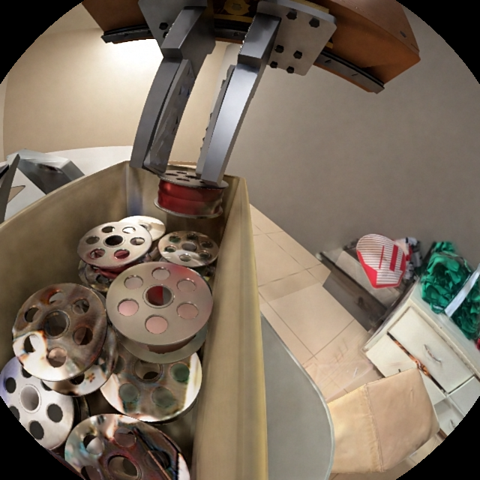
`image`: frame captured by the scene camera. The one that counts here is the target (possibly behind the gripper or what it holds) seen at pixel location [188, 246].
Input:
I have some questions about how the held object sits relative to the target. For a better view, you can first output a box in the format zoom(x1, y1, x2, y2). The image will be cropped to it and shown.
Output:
zoom(100, 150, 240, 290)
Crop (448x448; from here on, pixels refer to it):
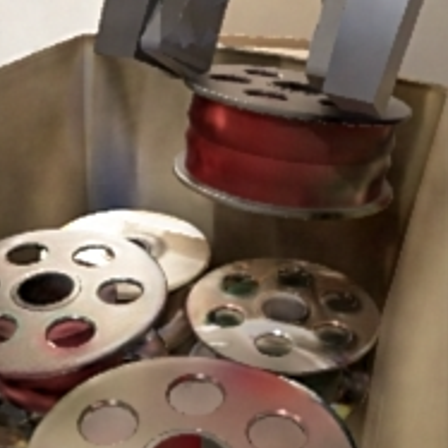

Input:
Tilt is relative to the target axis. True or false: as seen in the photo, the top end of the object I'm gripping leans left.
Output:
False

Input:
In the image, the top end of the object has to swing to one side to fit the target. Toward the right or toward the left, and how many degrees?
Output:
Toward the left, 2°

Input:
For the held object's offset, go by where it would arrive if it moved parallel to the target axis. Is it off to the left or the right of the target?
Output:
left

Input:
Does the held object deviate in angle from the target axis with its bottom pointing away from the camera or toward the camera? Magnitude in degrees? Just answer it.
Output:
toward, 5 degrees

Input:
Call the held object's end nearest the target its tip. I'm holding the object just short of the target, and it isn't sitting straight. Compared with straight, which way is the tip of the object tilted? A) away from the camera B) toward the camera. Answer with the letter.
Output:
B

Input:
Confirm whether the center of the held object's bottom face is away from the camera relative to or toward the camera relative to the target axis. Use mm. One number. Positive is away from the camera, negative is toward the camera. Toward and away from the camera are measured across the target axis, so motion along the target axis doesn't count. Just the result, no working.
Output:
1.0
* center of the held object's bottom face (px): (282, 178)
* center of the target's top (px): (284, 306)
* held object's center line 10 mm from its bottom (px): (297, 96)
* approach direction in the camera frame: [-0.22, 0.84, 0.50]
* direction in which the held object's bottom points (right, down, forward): [-0.24, 0.88, 0.42]
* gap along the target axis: 17.6 mm
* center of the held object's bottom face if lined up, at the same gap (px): (297, 183)
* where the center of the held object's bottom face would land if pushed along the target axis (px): (270, 301)
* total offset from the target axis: 2.1 mm
